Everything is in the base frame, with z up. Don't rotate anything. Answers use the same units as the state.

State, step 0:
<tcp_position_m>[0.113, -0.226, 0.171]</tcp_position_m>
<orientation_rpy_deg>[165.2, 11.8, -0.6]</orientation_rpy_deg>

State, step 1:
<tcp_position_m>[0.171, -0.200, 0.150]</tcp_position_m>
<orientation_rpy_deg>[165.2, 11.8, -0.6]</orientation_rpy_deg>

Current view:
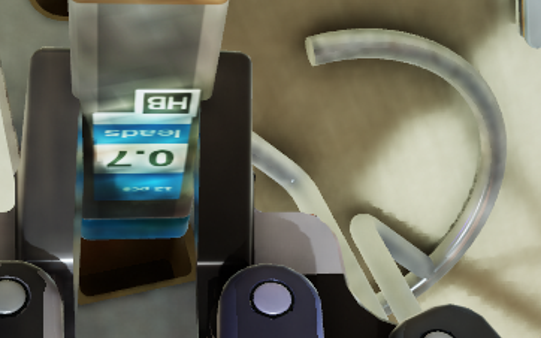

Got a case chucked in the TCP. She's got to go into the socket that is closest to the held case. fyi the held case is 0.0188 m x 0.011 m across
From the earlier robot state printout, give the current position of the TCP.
[0.171, -0.200, 0.150]
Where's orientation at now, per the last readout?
[165.2, 11.8, -0.6]
